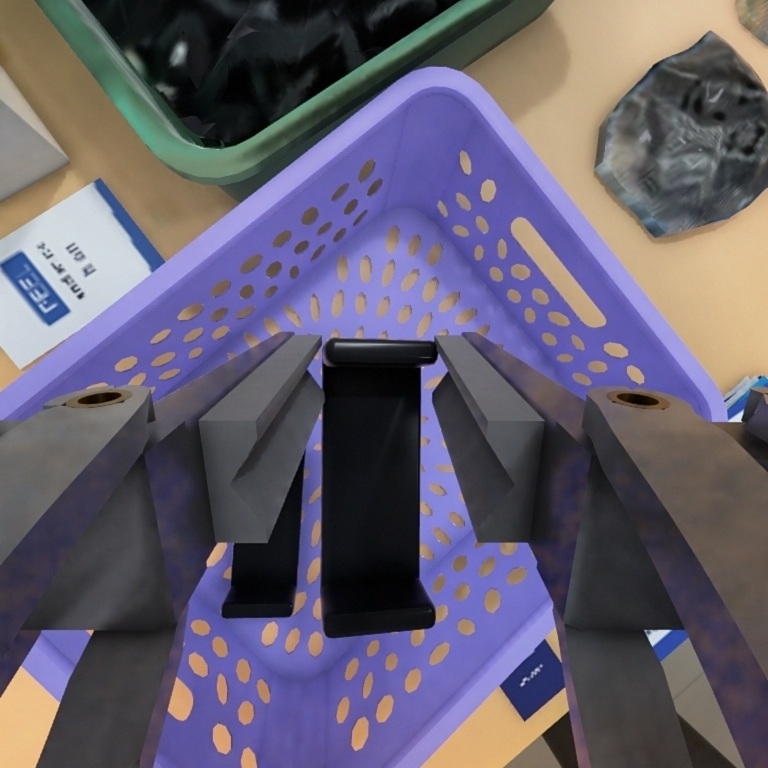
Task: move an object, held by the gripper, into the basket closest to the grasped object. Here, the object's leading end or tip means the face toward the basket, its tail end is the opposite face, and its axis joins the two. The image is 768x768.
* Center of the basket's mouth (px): (367, 460)
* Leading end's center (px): (370, 469)
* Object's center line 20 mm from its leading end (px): (381, 485)
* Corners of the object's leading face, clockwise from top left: (321, 344), (418, 346), (416, 590), (319, 598)
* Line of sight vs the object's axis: 14 degrees

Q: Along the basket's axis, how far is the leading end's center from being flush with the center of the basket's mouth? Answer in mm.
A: Hard to tell from nearly end-on: roughly 7 to 23 mm. A look from the side would help.
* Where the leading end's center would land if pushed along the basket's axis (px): (366, 462)

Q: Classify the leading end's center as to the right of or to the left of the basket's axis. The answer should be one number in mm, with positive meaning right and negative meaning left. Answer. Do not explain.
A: 0

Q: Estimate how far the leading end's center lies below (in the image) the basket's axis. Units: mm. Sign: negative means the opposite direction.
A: 0

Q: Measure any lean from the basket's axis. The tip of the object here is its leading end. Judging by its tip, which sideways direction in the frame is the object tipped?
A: Left

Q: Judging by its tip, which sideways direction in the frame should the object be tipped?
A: Right
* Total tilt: 2 degrees
